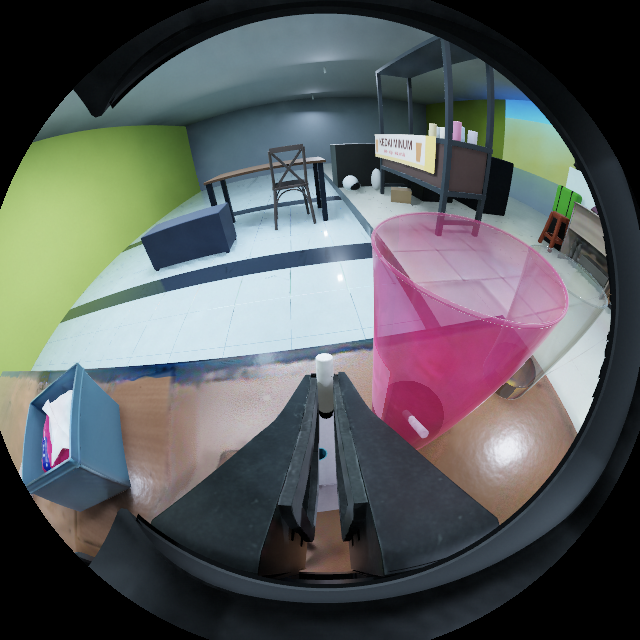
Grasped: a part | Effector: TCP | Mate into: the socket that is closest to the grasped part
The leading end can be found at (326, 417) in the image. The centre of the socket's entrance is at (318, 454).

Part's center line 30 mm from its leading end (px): (323, 357)
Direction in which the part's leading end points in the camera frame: [0.04, 0.95, 0.30]
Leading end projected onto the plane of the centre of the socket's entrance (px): (327, 462)
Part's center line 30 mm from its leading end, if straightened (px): (324, 356)
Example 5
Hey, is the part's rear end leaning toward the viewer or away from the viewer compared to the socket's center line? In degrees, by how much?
Toward, 1°
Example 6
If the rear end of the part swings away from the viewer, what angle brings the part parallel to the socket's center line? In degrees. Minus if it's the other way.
+1
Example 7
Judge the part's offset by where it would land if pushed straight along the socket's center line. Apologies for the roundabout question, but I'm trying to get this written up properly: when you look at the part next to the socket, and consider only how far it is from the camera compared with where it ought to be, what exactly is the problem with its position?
It's too close to the camera
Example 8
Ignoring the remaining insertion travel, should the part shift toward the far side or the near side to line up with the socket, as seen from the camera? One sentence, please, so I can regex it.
It should shift toward the far side.
